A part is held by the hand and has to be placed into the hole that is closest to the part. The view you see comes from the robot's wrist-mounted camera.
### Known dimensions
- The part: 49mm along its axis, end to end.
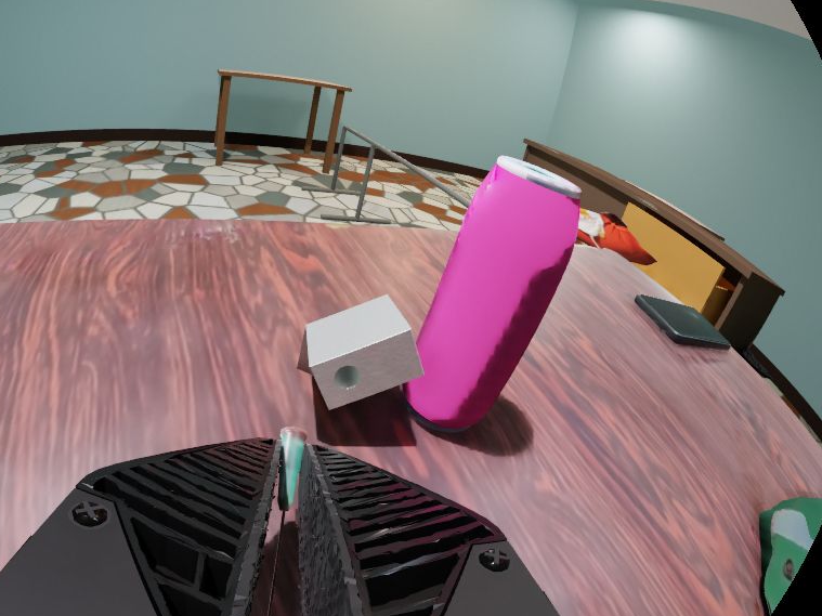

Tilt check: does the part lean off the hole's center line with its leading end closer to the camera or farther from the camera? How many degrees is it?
23.9° closer
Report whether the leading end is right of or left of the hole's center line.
Left
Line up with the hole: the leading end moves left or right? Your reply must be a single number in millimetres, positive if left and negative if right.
-17.2
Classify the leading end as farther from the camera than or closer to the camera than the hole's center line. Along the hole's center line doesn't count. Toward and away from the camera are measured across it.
Closer
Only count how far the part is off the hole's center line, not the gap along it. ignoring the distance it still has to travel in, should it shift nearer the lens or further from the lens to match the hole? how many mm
further from the lens, 2.5 mm
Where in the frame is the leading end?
(293, 432)
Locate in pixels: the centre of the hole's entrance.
(347, 377)
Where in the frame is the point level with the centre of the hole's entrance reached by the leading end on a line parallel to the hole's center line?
(293, 377)
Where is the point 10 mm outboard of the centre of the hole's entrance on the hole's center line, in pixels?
(351, 394)
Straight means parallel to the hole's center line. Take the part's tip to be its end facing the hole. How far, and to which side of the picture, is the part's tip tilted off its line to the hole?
9.8° to the right
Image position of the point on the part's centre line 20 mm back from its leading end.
(284, 506)
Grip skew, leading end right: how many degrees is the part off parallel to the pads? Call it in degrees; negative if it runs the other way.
0.2
